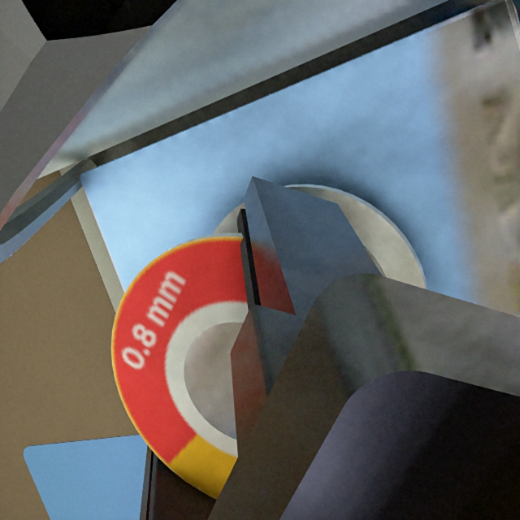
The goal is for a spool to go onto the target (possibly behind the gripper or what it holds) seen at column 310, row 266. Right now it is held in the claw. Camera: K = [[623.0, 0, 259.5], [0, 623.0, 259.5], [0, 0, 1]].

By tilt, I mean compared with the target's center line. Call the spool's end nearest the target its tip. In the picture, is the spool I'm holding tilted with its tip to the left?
Yes
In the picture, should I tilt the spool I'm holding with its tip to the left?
No
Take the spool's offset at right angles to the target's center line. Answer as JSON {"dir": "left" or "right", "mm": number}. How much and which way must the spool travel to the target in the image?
{"dir": "left", "mm": 0.9}
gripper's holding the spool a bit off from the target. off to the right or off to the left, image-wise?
to the right
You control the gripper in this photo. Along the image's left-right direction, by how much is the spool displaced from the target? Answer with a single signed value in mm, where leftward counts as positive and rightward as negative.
-0.9 mm
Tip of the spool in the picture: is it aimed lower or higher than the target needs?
higher
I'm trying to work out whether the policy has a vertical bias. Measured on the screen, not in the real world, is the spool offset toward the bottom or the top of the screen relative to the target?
Bottom
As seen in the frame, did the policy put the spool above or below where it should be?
Below
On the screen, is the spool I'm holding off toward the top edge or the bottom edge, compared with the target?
bottom
